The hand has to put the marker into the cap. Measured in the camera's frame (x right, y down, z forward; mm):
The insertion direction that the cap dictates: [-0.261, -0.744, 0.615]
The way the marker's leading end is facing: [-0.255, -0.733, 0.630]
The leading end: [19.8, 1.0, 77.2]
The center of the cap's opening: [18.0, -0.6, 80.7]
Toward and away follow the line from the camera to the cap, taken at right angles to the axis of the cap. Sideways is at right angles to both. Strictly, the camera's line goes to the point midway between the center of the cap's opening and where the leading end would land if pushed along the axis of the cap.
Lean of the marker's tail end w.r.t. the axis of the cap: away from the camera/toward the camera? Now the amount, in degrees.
toward, 1°

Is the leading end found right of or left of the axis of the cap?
right

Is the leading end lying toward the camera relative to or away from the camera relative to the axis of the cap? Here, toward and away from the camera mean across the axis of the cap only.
toward
